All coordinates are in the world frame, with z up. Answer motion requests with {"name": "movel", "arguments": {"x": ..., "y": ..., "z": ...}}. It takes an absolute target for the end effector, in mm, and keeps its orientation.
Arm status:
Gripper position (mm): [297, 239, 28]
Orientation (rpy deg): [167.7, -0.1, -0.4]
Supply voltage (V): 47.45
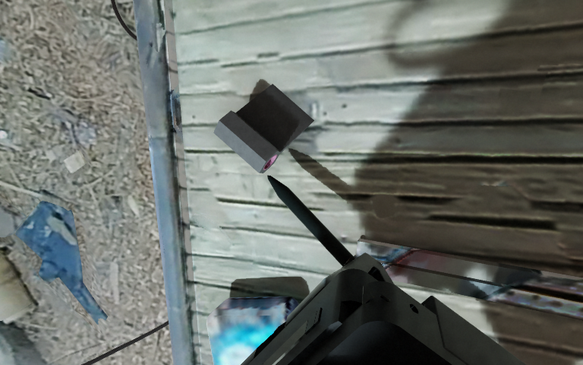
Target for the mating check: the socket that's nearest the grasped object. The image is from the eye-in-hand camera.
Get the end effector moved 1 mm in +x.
{"name": "movel", "arguments": {"x": 298, "y": 239, "z": 28}}
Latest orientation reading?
[167.7, -0.1, -0.4]
